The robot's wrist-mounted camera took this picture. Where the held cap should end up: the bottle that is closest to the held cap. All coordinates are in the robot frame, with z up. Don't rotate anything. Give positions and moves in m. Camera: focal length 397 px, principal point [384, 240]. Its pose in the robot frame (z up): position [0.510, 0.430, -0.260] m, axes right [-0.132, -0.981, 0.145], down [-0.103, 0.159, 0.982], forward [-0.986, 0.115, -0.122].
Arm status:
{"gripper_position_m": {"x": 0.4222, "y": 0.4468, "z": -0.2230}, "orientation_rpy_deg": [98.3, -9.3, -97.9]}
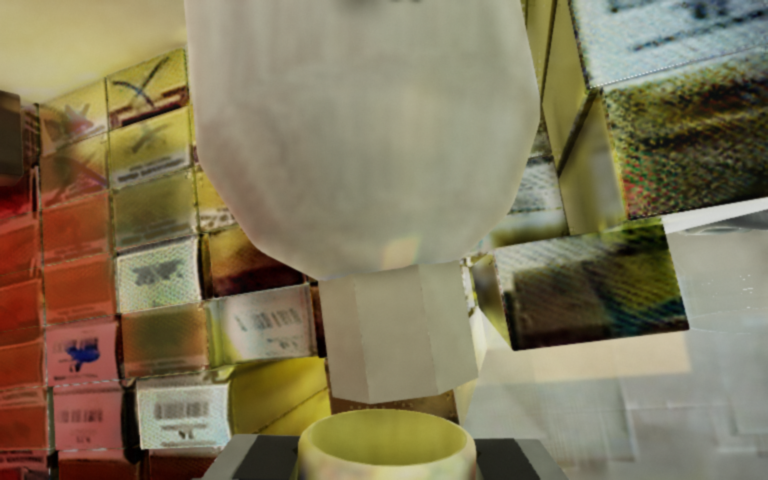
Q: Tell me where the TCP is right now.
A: {"x": 0.4222, "y": 0.4468, "z": -0.2230}
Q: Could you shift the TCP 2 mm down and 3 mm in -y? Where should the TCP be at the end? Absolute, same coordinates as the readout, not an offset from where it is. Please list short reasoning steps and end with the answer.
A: Now at {"x": 0.4222, "y": 0.4468, "z": -0.2230}
Move by {"x": 0.0000, "y": -0.0030, "z": -0.0020}
x: 0.4222 + 0.0000 = 0.4222
y: 0.4468 - 0.0030 = 0.4438
z: -0.2230 - 0.0020 = -0.2250
Final answer: {"x": 0.4222, "y": 0.4438, "z": -0.2250}
